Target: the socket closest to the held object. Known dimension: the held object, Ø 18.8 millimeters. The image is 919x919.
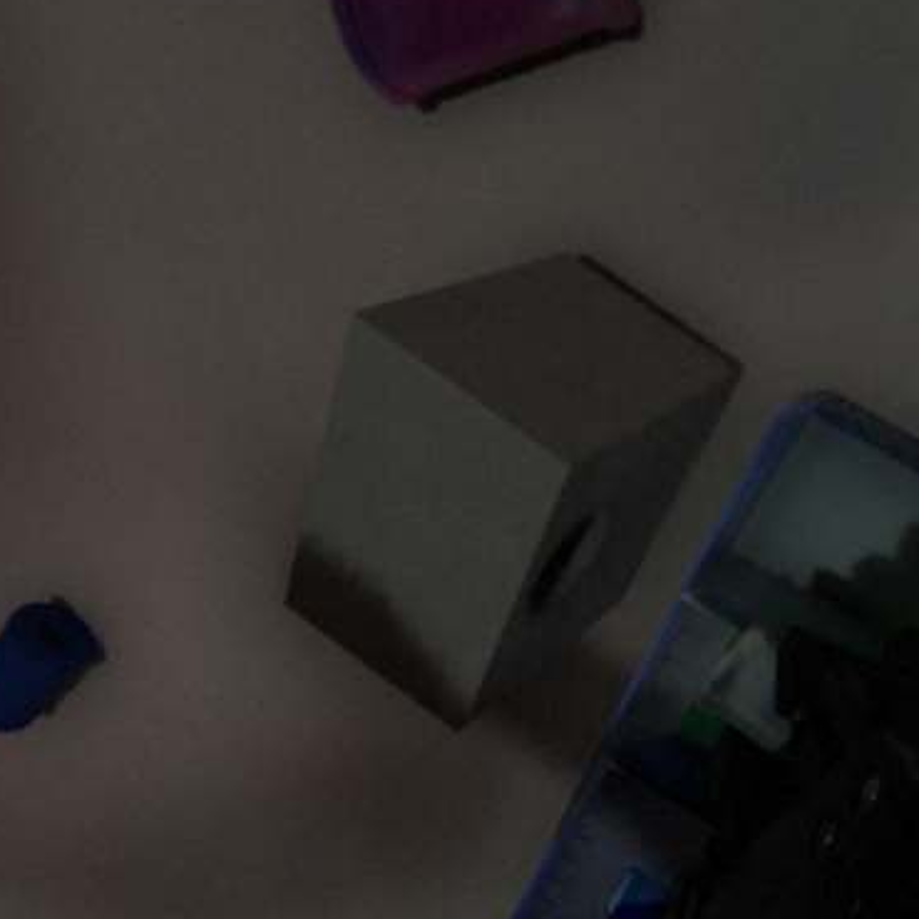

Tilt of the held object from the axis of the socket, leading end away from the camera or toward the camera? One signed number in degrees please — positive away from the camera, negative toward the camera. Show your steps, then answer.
If it were straight, the held object would be seen about 84° from end-on
It's seen about 85° from end-on
Its rear end leans 85 - 84 = 1° away from the camera, so its leading end points toward the camera
=> -1

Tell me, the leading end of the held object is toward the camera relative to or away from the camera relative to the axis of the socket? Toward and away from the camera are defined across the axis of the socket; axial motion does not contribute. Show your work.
Leading end at (726, 662), socket at (570, 561)
Gap along the axis ≈ 33.6 mm
Pushed straight in, it lands at (579, 557)
Its miss has a component of 5.0 px away from the camera
Scale that way ≈ 1.46 px/mm
Offset = 5.0 / 1.46 = 3.4 mm
=> away

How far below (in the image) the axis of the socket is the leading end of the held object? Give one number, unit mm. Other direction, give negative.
-1.7

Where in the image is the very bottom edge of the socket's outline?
(531, 614)

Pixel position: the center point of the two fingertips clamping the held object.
(793, 710)

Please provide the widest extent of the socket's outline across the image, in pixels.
131 px

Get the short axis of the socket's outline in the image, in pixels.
35 px

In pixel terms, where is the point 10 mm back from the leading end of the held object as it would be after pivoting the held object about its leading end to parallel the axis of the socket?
(770, 694)

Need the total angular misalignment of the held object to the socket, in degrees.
1°
